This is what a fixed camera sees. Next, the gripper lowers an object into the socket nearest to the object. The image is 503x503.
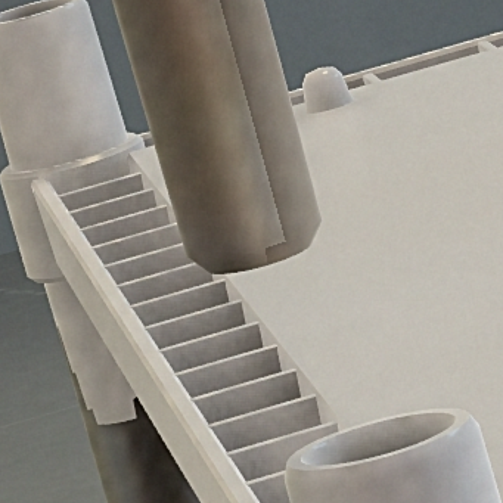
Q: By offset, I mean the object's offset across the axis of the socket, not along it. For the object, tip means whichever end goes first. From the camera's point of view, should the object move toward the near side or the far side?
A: Toward the near side.
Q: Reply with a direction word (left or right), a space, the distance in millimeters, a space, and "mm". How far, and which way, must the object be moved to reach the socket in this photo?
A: right 6.7 mm
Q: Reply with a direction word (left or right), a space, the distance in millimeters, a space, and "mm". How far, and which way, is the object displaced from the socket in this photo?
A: left 6.7 mm
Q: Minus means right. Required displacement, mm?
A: -6.7 mm
